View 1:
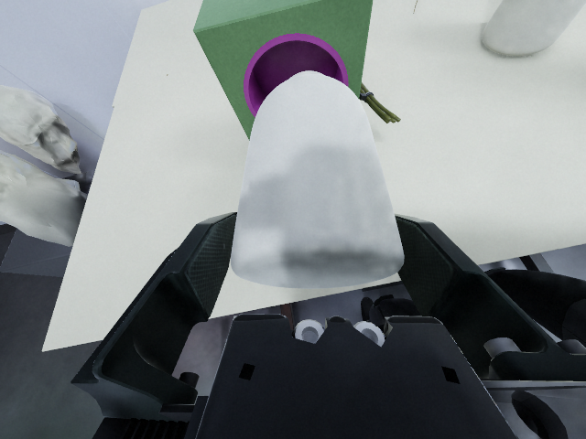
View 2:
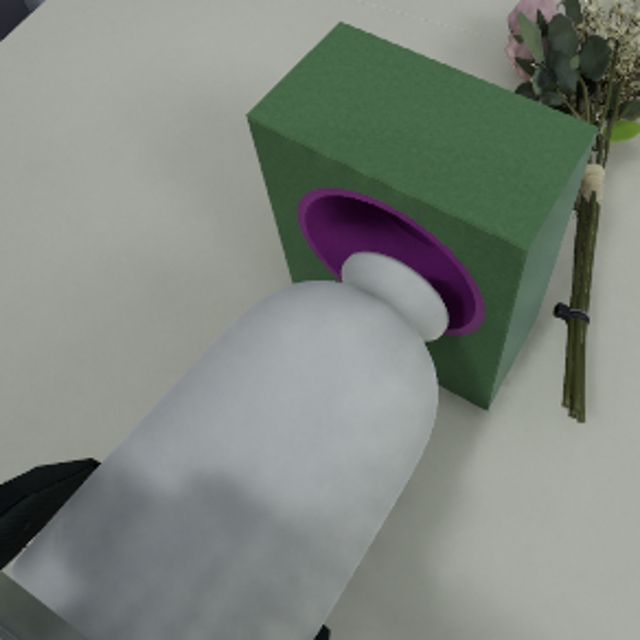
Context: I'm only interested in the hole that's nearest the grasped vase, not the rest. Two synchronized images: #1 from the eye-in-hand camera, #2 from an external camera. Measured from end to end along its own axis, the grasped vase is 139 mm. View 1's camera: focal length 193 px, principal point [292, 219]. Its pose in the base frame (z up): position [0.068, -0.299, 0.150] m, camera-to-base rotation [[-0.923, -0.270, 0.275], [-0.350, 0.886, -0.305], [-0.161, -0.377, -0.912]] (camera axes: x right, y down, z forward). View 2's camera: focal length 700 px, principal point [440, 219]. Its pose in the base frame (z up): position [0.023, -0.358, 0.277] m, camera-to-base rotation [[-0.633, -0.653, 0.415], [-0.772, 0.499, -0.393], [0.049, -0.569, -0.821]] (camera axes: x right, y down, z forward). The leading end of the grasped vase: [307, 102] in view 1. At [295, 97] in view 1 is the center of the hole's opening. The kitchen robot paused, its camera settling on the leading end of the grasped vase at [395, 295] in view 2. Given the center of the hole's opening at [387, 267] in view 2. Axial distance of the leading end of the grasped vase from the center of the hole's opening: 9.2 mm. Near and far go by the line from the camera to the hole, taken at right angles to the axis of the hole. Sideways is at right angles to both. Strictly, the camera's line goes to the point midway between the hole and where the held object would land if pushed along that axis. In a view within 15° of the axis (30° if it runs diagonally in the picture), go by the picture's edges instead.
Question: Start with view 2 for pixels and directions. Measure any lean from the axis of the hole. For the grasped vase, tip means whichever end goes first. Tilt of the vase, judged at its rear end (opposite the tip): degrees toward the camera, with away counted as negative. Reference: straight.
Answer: 5.3°
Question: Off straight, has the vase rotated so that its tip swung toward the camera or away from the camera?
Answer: Away from the camera
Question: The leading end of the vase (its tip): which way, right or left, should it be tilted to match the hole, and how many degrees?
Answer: Left, 2.1°
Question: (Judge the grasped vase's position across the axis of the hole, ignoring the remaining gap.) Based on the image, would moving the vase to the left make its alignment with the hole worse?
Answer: No
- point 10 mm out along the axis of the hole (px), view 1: [296, 105]
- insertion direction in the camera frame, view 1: [-0.01, -0.92, 0.38]
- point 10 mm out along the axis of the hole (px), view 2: [373, 286]
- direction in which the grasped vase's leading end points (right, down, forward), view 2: [0.49, -0.64, 0.59]
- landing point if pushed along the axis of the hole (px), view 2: [407, 277]
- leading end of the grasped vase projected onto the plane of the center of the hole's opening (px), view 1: [306, 95]
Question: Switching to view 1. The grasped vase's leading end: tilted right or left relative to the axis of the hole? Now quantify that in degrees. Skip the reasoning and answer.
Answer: right, 0.9°
